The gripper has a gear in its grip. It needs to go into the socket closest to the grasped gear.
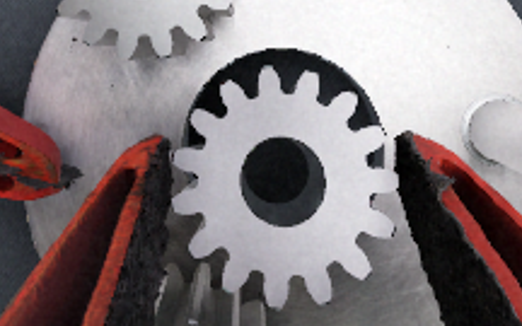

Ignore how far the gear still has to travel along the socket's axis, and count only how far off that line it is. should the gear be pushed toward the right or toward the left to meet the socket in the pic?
toward the right
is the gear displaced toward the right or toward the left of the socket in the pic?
toward the left
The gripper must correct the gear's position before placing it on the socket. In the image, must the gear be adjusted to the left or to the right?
To the right
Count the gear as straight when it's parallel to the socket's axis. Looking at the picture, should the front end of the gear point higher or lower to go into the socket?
higher
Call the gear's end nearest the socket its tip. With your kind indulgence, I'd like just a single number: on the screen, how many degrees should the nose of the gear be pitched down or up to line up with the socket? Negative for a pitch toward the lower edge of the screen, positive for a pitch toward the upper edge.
+10°
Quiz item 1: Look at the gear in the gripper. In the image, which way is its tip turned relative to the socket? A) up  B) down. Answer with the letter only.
B
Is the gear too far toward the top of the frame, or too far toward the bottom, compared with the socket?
Too far toward the bottom
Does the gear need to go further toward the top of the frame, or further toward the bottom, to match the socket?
Further toward the top
